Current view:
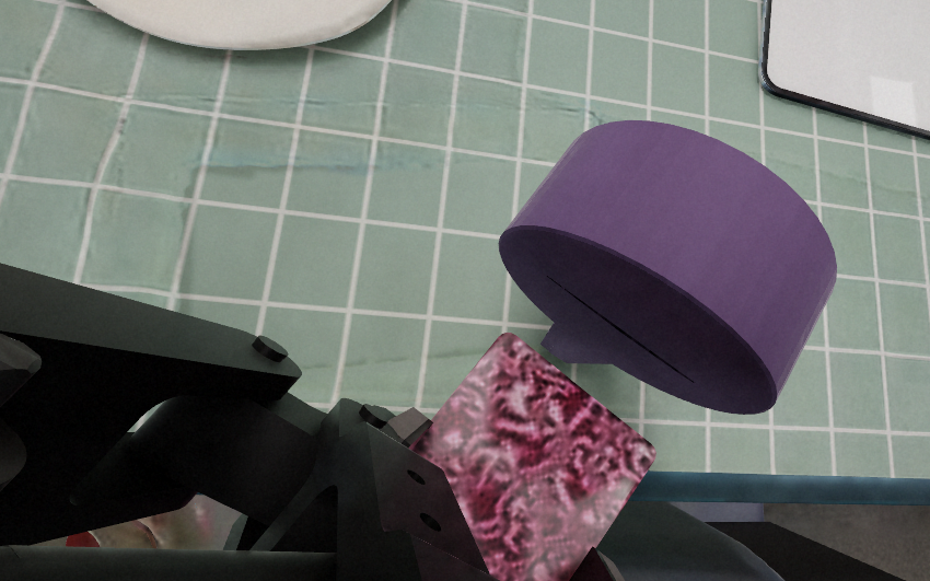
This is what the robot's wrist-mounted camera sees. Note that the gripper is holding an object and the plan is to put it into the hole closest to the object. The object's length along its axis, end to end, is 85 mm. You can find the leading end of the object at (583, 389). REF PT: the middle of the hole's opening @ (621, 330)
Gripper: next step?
Tilt the object's rear end 4° right and 3° closer to the camera, pivoting on its leading end. Move the object 4.7 mm farther from the camera. Then guide it straight in.
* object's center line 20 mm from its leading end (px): (540, 448)
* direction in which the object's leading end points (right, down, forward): [0.61, -0.77, 0.17]
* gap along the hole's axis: 21.8 mm
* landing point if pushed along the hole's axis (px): (623, 327)
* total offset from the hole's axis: 4.7 mm
